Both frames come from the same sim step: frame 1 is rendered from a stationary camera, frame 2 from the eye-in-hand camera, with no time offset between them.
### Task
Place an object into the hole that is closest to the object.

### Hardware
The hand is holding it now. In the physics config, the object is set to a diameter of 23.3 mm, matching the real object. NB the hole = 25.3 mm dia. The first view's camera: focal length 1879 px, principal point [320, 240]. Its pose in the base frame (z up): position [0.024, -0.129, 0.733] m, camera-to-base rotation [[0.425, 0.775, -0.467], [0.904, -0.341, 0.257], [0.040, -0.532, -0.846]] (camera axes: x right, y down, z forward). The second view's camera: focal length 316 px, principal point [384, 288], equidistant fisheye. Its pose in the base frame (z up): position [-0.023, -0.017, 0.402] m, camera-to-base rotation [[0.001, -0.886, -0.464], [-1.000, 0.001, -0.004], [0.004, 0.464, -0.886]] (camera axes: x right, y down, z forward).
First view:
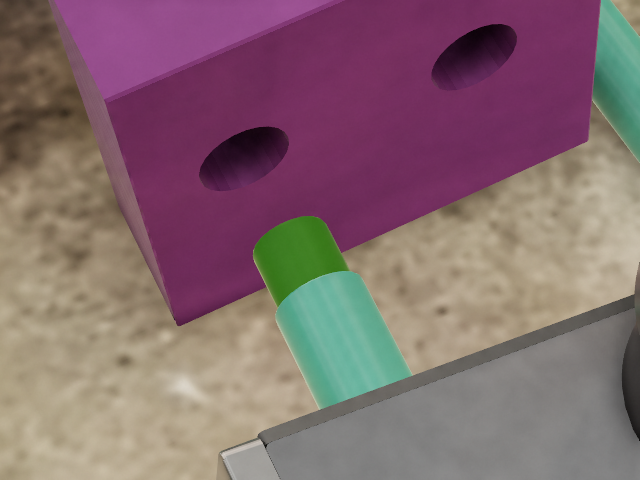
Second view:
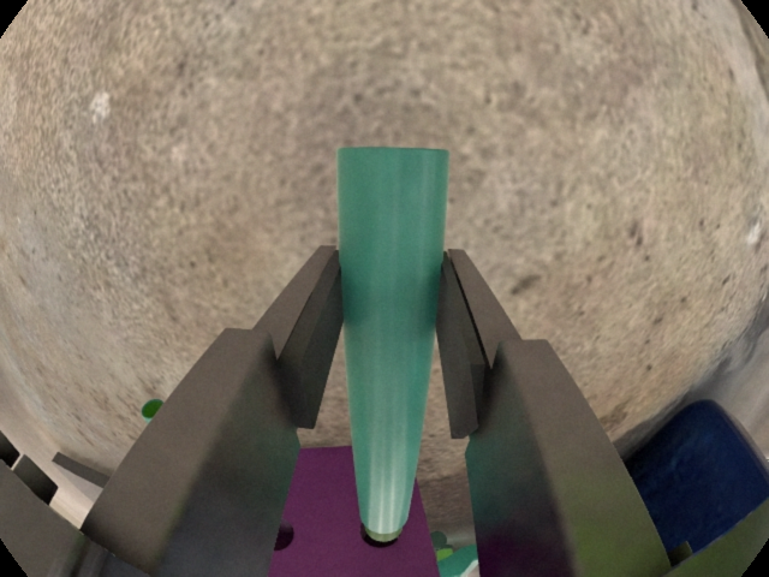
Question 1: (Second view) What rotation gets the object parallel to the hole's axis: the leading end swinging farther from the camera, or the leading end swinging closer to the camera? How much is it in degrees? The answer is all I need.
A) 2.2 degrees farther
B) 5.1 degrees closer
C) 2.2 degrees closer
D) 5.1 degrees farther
A
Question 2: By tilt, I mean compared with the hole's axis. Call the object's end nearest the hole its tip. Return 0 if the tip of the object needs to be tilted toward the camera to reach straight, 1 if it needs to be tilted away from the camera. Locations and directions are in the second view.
1
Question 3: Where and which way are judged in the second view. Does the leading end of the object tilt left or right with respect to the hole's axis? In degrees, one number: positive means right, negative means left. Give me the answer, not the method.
-0.7
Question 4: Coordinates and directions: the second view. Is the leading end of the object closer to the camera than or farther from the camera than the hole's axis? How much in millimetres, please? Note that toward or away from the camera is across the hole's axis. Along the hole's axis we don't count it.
closer, 8 mm
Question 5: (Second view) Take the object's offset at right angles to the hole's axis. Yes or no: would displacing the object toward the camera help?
No
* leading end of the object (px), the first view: [288, 239]
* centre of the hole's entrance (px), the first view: [244, 159]
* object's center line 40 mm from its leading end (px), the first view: [356, 374]
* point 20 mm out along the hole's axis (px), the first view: [276, 219]
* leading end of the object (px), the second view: [383, 525]
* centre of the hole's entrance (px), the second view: [380, 529]
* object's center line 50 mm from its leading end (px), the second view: [384, 483]
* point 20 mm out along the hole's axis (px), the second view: [380, 519]
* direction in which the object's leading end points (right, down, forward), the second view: [-0.01, 0.90, 0.43]
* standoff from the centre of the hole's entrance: 31 mm
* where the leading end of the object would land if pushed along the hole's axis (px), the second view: [383, 541]
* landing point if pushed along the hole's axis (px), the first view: [237, 144]
